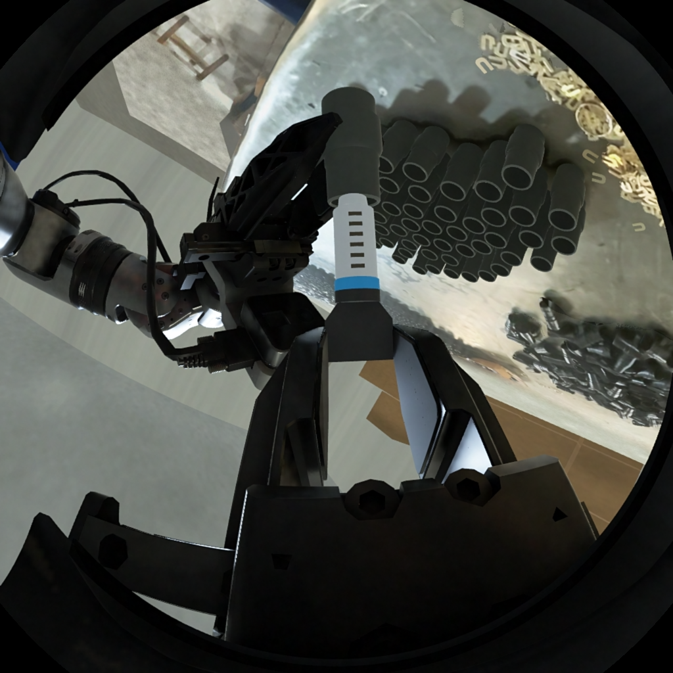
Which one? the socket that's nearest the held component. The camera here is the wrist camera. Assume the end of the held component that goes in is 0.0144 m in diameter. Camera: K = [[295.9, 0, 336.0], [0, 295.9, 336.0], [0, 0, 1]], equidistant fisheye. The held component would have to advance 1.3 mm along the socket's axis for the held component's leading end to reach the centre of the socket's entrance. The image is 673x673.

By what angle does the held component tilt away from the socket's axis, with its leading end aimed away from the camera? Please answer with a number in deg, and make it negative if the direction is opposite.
7.0
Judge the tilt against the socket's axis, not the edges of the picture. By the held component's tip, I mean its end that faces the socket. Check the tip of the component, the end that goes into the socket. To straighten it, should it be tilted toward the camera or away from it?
Toward the camera
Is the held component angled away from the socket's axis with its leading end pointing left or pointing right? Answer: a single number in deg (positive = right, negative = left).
-0.4
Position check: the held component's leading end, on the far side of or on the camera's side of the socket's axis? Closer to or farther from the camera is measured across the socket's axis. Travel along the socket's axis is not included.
camera's side
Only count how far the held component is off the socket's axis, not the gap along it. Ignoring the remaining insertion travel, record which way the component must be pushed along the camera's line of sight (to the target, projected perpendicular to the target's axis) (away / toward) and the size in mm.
Away, 11 mm
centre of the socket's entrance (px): [354, 202]
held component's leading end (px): [352, 198]
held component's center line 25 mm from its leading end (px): [356, 264]
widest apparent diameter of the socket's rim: 46 px
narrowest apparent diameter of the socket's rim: 12 px
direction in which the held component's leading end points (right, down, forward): [-0.04, -1.00, -0.05]
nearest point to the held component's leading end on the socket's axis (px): [354, 206]
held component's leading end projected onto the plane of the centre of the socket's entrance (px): [352, 195]
